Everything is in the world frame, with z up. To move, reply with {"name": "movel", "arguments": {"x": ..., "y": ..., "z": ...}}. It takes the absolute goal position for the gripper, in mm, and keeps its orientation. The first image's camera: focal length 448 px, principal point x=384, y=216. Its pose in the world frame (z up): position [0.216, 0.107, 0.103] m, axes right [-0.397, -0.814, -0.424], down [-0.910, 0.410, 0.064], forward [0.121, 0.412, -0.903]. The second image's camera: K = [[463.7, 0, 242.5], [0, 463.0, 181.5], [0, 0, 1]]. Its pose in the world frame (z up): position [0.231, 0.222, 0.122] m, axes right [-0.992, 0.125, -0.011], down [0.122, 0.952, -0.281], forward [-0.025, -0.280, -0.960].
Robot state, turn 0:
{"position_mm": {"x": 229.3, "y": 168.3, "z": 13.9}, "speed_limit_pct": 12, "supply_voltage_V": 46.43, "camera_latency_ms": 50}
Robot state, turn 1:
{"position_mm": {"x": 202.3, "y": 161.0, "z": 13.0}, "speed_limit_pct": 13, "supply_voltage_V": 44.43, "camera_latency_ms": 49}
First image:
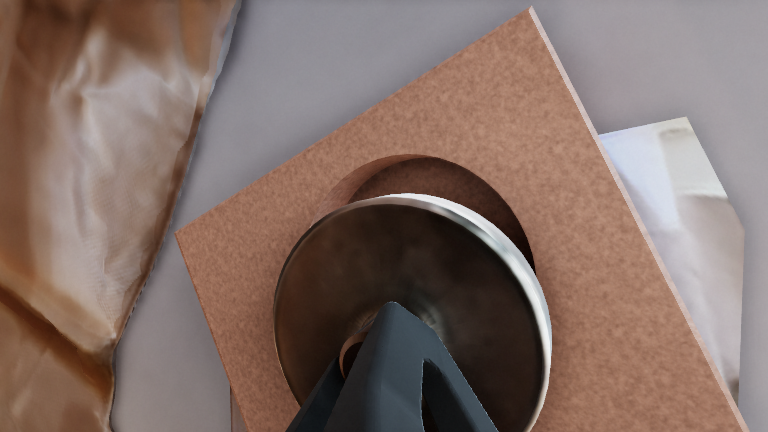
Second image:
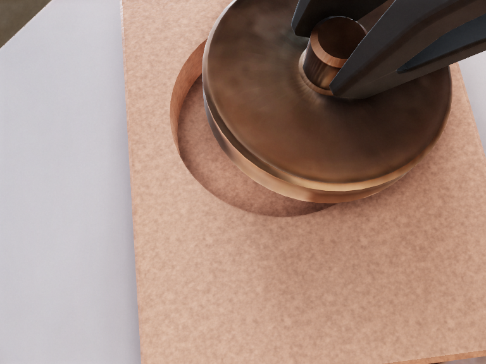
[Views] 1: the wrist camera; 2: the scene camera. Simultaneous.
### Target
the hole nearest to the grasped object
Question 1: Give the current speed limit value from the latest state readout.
13%
